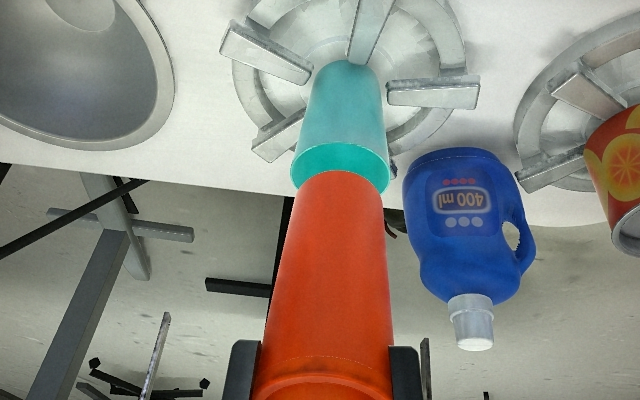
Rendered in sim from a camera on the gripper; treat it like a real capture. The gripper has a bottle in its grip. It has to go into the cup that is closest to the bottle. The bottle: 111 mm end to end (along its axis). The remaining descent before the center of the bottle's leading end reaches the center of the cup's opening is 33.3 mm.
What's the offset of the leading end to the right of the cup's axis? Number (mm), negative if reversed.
0.1

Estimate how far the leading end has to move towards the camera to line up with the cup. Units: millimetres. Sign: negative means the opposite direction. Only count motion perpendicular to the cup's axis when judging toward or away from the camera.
-20.8

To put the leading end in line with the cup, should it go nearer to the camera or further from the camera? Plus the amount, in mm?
20.8 mm further

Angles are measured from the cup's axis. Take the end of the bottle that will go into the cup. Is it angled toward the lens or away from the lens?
Away from the lens

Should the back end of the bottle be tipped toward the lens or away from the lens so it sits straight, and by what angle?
Away from the lens, 19°

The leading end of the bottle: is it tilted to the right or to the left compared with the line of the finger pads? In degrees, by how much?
1° right

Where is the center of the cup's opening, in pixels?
(340, 177)

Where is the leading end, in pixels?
(338, 207)

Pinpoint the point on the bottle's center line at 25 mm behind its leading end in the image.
(335, 249)

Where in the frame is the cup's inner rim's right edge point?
(388, 180)

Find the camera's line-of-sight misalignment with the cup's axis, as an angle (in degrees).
50

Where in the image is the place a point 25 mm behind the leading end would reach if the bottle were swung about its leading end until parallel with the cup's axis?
(334, 264)

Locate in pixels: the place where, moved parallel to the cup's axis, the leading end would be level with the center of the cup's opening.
(342, 146)
